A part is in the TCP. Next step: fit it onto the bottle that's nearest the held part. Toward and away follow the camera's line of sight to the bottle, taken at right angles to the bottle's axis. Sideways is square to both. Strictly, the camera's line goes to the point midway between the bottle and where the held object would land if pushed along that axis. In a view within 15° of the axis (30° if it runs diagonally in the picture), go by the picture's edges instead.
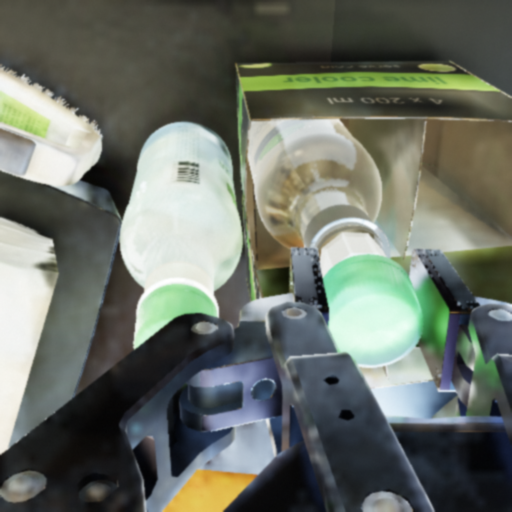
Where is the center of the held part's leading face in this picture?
(364, 294)
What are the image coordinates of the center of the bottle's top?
(360, 282)
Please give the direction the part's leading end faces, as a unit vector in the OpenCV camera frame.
[0.02, -0.49, 0.87]
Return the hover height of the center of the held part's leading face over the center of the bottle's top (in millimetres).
9.9 mm
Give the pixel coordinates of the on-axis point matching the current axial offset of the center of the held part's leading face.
(368, 300)
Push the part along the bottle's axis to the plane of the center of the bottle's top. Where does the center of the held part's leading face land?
(356, 276)
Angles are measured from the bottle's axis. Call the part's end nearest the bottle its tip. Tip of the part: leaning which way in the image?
Right
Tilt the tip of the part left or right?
Left
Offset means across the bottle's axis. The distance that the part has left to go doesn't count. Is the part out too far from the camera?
No
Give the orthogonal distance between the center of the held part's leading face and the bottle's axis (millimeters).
2.5 mm
